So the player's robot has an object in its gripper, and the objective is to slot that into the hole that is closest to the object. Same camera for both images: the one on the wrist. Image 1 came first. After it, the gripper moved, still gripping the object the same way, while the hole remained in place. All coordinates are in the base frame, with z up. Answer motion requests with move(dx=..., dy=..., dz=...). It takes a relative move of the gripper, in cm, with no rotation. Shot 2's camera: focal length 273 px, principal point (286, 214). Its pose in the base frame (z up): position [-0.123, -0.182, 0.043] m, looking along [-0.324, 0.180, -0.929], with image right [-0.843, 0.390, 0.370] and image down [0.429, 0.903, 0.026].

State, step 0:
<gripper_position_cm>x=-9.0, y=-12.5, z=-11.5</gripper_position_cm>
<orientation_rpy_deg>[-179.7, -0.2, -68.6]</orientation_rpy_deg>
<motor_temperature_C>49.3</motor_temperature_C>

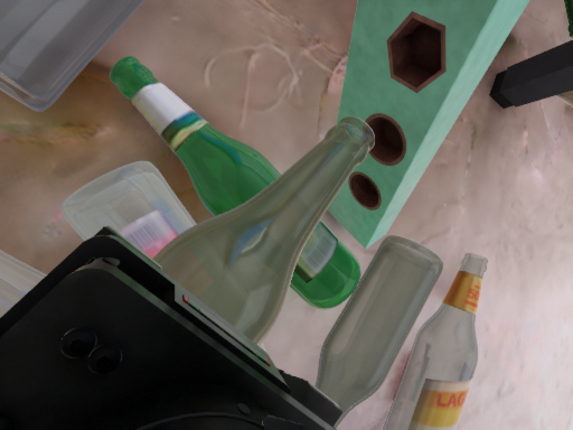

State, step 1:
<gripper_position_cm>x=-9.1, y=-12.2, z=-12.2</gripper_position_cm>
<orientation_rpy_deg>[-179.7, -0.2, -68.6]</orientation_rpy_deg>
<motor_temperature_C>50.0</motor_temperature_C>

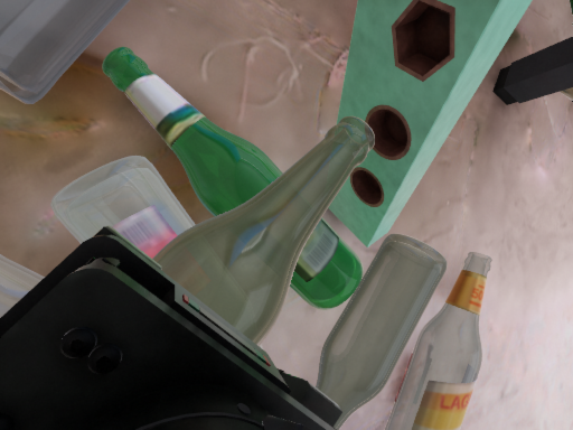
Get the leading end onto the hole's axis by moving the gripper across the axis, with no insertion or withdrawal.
move(dx=-0.1, dy=1.0, dz=0.2)
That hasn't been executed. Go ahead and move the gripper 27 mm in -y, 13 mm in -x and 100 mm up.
move(dx=-1.3, dy=-2.7, dz=10.0)
